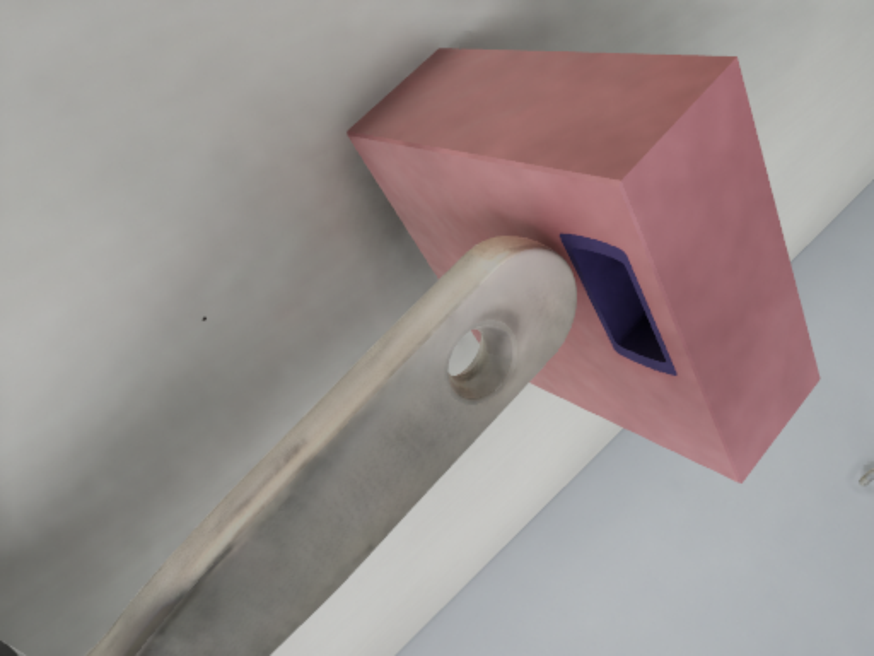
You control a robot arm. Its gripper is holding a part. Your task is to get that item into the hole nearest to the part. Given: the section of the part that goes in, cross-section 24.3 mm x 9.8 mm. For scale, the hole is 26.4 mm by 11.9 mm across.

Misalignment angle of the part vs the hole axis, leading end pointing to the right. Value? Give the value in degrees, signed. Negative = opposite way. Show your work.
Leading end at [555, 258]
50 mm back along its center line: [356, 467]
If it were straight, that would be at [359, 468]
The difference has a component of 4.8 px to the left
At about 6.16 px/mm, that's 4.8 / 6.16 = 0.8 mm
Its back end leans asin(0.8 / 50) = 1° that way, so its leading end points to the right
Answer: 1

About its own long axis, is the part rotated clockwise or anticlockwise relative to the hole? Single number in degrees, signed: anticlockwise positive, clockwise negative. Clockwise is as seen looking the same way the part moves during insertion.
1

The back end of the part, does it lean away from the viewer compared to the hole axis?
Yes
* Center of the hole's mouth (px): [619, 306]
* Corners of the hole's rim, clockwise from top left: [568, 244], [622, 259], [668, 365], [617, 346]
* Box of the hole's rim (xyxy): [568, 244, 668, 365]
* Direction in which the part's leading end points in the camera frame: [0.68, -0.70, 0.19]

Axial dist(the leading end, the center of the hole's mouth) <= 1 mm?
Yes
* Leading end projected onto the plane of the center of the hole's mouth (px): [558, 255]
